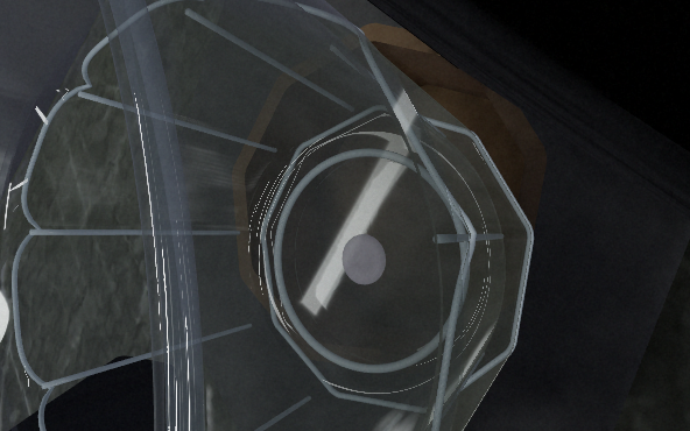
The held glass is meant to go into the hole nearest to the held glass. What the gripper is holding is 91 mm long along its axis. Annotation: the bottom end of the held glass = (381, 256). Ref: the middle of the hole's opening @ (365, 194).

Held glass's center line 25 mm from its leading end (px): (313, 265)
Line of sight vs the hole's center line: 29°
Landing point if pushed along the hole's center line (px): (394, 257)
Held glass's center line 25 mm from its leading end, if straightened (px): (316, 255)

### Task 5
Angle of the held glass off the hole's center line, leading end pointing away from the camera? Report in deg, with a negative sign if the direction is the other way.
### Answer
-1

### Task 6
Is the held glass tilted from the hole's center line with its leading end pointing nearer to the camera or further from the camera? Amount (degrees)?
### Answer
Nearer, 1°

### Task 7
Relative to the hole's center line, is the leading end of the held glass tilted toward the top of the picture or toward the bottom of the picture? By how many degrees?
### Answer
Up, 4°

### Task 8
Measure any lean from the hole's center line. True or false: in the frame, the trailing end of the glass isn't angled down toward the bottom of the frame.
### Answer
False

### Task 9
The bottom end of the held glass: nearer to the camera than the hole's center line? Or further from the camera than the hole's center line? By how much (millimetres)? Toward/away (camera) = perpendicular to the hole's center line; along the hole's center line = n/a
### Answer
Nearer, 9 mm
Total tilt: 4°
